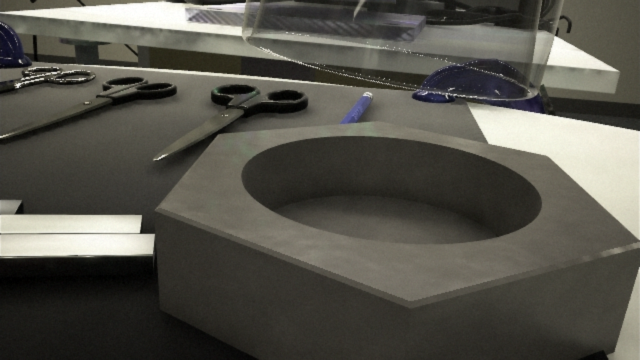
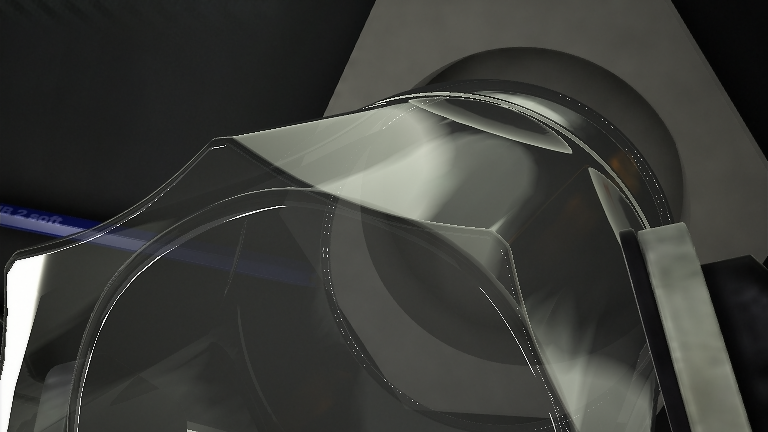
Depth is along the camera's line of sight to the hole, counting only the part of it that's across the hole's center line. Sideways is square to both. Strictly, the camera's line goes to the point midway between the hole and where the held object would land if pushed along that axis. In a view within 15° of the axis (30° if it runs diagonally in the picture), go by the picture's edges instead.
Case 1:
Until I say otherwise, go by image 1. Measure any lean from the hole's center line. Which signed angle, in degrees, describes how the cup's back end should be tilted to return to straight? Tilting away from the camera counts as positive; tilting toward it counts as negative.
-1.5°

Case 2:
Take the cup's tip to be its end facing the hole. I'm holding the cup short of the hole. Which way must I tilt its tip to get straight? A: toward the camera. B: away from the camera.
B

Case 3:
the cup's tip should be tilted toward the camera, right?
no

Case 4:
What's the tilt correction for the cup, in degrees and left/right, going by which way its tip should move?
6.8° right

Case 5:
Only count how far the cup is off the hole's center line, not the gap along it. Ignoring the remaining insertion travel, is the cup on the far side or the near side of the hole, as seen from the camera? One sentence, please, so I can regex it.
It is on the far side.

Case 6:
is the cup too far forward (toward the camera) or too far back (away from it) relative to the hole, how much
too far back, 2 mm

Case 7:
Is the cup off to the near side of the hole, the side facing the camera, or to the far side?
far

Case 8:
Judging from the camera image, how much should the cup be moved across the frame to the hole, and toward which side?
3 mm toward the right

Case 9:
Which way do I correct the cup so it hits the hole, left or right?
right
